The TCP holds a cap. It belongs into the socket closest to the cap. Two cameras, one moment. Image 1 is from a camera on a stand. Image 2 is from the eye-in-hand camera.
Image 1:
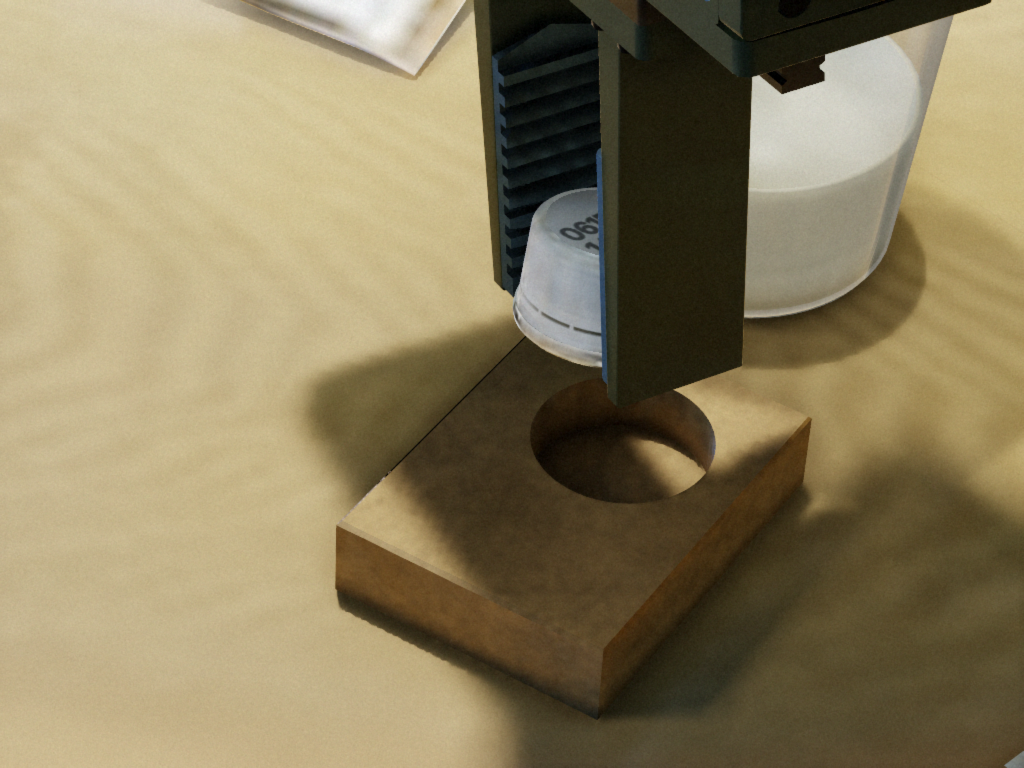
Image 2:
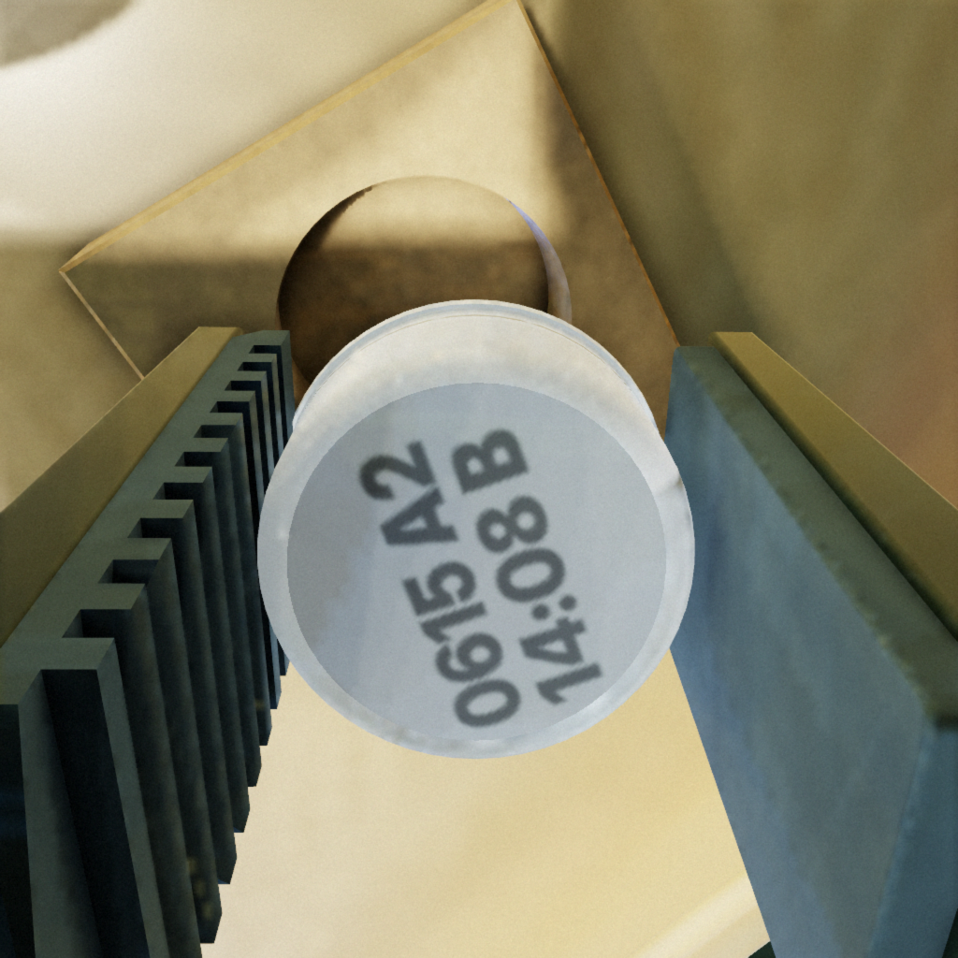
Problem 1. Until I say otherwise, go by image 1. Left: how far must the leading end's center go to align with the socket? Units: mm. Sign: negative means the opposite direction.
-4.7
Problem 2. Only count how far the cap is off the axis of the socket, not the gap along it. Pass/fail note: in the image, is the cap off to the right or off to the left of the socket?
Off to the left
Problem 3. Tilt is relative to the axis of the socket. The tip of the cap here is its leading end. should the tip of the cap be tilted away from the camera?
yes
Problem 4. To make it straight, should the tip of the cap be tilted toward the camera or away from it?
The tip should be tilted 12° away from the camera.
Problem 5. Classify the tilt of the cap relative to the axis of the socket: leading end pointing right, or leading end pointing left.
left
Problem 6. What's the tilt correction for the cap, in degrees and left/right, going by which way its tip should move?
3° right
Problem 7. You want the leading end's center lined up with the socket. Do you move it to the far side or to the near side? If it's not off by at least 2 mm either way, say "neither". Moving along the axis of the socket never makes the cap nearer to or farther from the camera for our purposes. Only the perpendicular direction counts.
far side
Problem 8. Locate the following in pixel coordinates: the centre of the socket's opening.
[623, 439]
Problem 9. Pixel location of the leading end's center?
[605, 325]
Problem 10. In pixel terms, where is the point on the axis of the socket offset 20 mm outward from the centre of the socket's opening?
[630, 354]
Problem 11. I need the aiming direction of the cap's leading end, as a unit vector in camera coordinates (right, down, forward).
[-0.11, 0.86, 0.50]
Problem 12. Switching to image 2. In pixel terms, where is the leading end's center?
[473, 489]
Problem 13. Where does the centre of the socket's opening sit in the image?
[427, 330]
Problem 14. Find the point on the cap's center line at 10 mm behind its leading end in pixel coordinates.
[474, 525]
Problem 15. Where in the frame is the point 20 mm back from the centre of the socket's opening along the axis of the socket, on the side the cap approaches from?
[451, 387]
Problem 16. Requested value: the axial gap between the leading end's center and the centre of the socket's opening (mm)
29.5
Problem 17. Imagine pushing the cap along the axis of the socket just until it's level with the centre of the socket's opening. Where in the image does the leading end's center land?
[433, 382]
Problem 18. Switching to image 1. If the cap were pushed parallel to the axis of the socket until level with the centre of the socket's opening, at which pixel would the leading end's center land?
[595, 451]
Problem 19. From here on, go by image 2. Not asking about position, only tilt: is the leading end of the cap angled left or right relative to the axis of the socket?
right
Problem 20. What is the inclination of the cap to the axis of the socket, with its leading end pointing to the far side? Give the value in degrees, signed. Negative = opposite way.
+11
